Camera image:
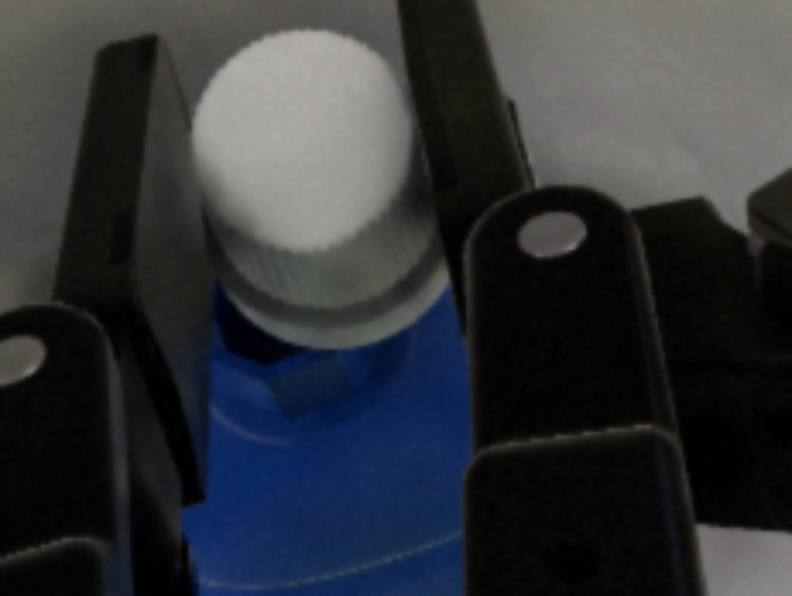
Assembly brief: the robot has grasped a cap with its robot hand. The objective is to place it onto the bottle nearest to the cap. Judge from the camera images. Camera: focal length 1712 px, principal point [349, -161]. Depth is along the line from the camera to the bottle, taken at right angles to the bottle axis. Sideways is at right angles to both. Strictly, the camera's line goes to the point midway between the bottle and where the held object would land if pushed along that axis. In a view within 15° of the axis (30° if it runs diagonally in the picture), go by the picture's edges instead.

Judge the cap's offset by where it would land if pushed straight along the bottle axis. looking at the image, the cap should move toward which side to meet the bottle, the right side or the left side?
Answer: the left side
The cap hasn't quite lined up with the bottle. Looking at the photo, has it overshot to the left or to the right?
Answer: It has overshot to the right.
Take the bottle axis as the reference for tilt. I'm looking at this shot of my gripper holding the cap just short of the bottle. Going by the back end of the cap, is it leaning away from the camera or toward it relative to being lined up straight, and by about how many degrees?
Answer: Toward the camera, 9.1°
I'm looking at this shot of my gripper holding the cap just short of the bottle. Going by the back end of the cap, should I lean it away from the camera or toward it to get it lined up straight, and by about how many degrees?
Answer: Away from the camera, 9.1°
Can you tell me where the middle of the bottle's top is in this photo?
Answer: [274, 283]
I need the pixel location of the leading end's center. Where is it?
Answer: [335, 216]
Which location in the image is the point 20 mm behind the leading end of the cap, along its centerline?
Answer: [302, 146]
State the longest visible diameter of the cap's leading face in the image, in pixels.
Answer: 264 px
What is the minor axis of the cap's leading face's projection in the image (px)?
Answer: 256 px
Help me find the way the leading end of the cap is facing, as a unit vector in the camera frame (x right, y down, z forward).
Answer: [0.13, 0.48, 0.87]
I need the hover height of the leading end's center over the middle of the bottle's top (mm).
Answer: 11 mm
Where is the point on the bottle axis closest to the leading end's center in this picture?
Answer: [248, 236]
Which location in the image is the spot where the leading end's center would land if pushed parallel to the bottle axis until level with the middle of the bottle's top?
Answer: [357, 264]
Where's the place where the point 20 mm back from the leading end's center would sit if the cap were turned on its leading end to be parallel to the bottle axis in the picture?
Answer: [289, 115]
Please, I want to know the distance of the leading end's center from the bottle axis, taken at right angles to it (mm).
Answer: 9 mm
